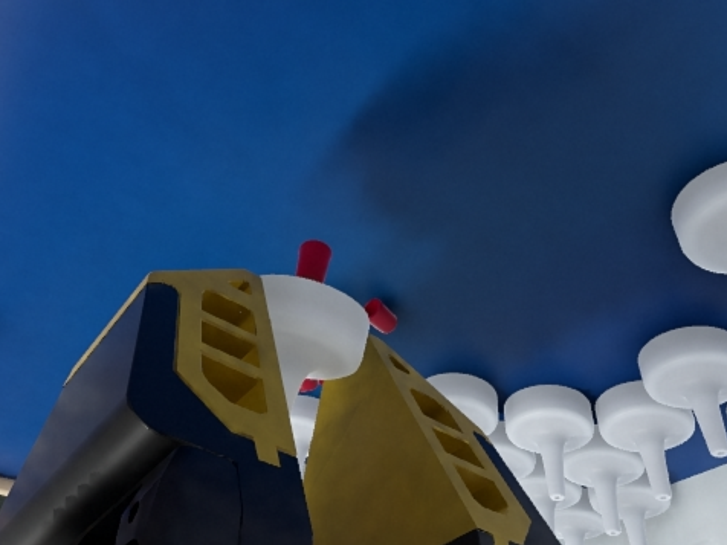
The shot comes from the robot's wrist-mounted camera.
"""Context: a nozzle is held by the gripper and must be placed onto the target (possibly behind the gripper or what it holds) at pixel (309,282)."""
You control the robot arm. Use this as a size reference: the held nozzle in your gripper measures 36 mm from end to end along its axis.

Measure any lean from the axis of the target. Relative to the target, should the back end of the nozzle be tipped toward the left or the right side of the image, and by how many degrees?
Toward the right side, 3.9 degrees
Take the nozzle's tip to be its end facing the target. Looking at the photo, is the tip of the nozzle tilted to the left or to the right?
To the right.
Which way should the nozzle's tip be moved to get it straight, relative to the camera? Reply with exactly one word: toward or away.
away
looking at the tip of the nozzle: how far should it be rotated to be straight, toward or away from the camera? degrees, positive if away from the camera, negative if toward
+14.7°
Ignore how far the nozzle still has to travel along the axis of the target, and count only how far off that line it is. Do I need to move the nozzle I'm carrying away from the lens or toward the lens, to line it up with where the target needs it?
I need to move it toward the lens.
